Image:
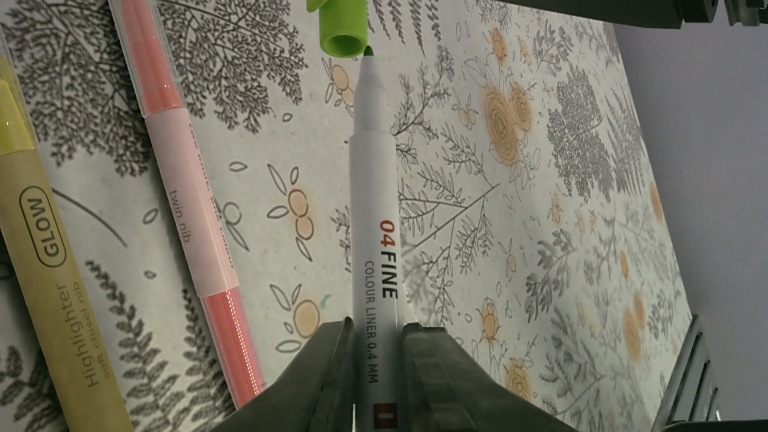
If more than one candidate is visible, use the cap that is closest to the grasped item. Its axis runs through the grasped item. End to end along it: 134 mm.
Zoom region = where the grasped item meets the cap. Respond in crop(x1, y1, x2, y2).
crop(260, 0, 450, 190)
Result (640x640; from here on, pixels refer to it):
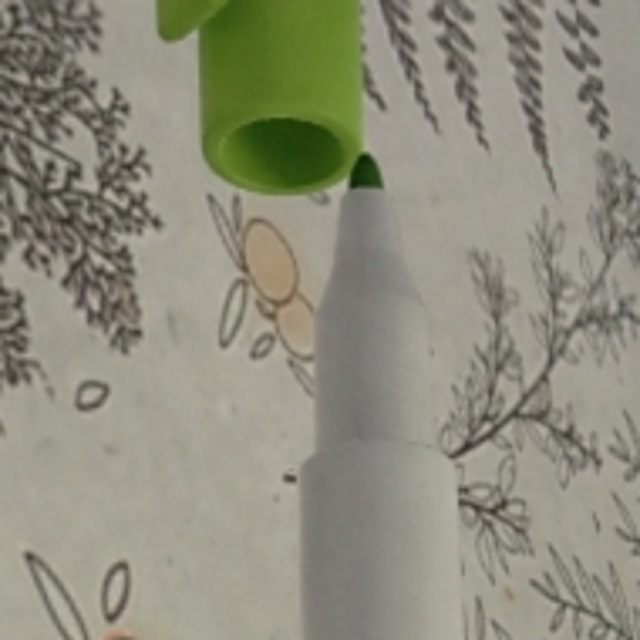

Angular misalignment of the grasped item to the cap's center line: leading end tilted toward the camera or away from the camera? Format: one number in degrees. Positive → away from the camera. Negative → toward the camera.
0

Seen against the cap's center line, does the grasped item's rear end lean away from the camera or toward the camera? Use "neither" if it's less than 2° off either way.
neither

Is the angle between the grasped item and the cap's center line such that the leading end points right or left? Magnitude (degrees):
0°

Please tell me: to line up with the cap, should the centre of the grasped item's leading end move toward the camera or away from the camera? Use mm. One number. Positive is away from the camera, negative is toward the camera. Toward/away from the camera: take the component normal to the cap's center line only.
2.9

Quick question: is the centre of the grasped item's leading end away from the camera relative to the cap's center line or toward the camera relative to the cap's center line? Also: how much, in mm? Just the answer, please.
Toward, 2.9 mm

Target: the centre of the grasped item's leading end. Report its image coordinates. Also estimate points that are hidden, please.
[364, 153]

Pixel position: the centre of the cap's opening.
[282, 152]

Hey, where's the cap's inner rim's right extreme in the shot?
[343, 151]

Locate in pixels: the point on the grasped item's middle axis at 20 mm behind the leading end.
[374, 422]

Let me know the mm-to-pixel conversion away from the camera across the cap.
8.0

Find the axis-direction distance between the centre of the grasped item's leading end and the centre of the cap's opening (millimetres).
2.0 mm

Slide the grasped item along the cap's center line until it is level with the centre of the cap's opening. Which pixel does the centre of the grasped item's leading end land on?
[364, 127]

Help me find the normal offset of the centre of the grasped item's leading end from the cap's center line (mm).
6.3 mm
